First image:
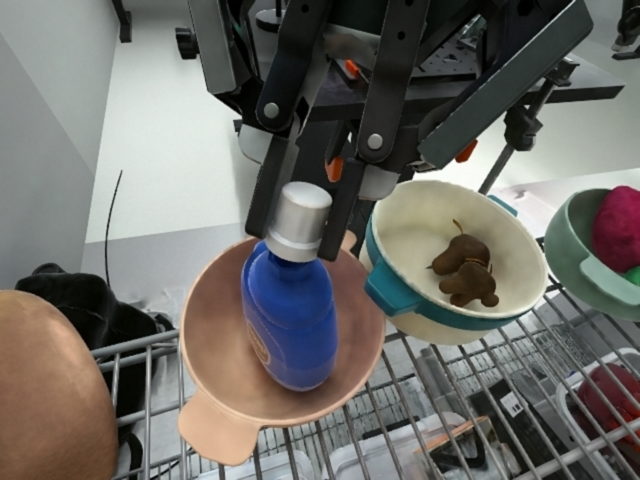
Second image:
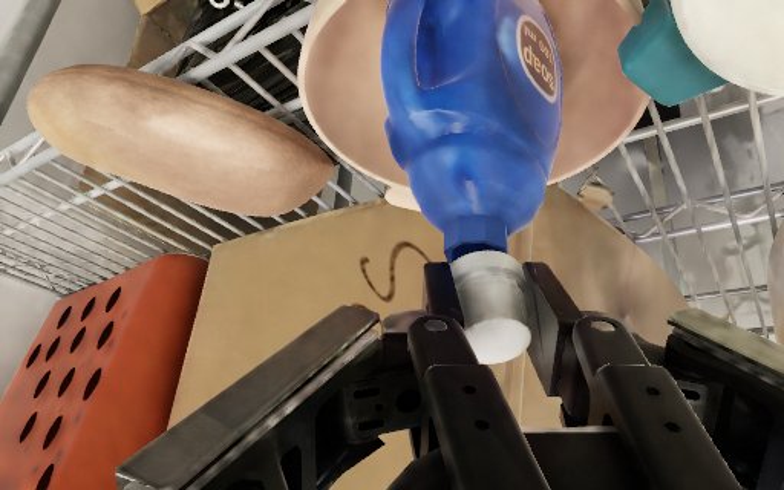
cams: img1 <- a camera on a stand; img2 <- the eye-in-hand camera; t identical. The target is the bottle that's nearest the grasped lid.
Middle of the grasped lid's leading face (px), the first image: (293, 243)
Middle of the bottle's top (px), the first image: (290, 252)
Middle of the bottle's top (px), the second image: (476, 255)
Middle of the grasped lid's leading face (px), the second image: (481, 279)
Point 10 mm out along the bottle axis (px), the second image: (475, 286)
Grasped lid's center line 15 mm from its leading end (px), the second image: (489, 319)
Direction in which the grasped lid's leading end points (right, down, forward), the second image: [-0.04, -0.68, 0.73]
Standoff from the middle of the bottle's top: 7.7 mm
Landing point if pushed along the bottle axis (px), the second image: (481, 256)
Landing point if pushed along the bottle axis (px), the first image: (293, 254)
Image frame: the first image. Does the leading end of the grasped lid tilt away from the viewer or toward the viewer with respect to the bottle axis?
Toward
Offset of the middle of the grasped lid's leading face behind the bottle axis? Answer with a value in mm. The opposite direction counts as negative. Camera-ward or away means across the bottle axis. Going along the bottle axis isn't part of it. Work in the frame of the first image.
-0.8
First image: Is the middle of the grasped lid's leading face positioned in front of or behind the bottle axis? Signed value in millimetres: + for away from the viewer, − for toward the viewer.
-0.8
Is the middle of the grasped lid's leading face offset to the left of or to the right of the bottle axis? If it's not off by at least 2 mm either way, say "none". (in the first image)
none
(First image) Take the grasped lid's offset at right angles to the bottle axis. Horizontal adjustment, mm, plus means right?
-1.5 mm
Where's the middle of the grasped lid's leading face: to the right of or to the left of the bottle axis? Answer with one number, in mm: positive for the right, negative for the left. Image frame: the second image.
1.6
